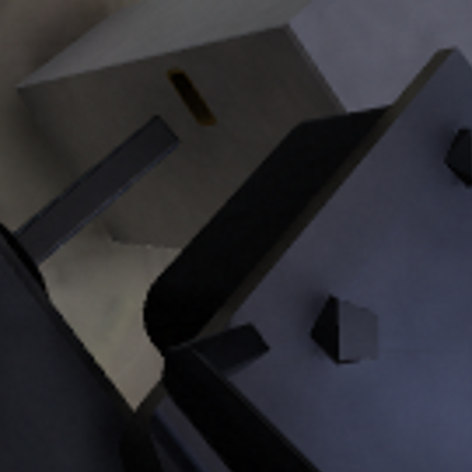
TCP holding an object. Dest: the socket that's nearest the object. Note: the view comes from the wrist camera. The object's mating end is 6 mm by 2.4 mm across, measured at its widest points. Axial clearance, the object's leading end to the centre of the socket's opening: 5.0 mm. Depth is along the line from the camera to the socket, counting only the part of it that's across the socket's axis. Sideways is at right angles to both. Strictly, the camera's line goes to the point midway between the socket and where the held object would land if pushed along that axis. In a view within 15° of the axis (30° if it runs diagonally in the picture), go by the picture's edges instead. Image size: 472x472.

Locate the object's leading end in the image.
[168, 128]
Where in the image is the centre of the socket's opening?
[190, 97]
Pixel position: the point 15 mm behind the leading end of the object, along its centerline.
[99, 187]
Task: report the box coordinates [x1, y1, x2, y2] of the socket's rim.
[170, 73, 211, 121]
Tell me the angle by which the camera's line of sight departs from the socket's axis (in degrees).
64
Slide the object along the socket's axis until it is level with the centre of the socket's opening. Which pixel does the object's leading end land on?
[190, 110]
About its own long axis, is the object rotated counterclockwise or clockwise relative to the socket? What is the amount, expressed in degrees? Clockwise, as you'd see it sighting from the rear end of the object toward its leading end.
Hard to tell from this view: probably between 18° clockwise and 25° counterclockwise. I'd look again from closer, or from another side.
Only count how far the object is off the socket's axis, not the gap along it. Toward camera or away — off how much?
3.4 mm away from the camera.
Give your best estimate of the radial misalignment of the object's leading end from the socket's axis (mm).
3.8
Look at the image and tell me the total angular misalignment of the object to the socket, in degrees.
5
